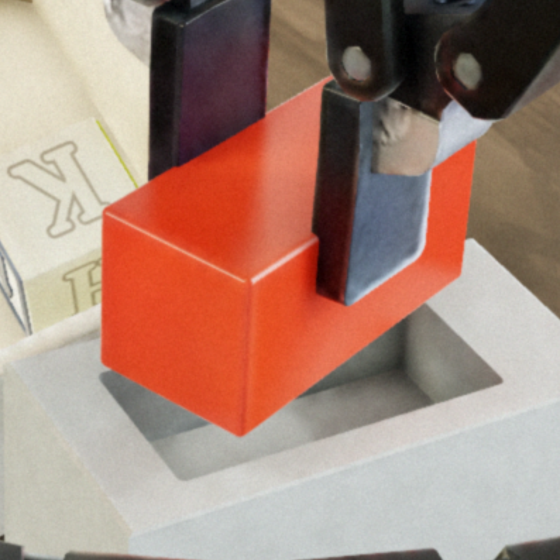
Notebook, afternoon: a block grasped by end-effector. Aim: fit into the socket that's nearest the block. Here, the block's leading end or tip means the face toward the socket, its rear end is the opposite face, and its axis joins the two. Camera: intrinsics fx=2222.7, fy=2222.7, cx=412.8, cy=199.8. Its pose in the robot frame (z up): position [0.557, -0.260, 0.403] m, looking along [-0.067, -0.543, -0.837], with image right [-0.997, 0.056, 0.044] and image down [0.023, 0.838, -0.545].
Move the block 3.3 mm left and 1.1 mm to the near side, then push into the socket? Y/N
No. That move goes the wrong way. Roll the block 23° clockwise, as seen from its rear end. Shift the block 3.3 mm right and 1.1 mm to the near side. Then guide it straight in.
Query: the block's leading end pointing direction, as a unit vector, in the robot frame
[0.08, 0.40, -0.91]
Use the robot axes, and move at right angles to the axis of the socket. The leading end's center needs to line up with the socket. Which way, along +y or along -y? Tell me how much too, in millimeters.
+y, 1.3 mm
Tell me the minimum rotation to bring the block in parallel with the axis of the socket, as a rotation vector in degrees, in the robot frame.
[1, 0, 0]
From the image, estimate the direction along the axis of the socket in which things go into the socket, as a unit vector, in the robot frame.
[0.08, 0.41, -0.91]
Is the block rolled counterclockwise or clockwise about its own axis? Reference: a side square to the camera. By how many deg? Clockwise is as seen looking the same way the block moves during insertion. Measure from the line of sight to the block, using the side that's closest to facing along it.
Clockwise, 36°
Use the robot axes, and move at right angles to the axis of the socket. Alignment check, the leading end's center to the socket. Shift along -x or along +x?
-x
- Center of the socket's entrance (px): (303, 378)
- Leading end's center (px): (287, 320)
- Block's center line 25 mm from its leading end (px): (297, 193)
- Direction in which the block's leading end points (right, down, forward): [-0.09, 0.84, 0.54]
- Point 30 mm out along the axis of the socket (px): (315, 228)
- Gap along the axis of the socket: 10.8 mm
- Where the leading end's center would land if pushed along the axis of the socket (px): (283, 372)
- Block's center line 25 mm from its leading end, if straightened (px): (297, 192)
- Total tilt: 1°
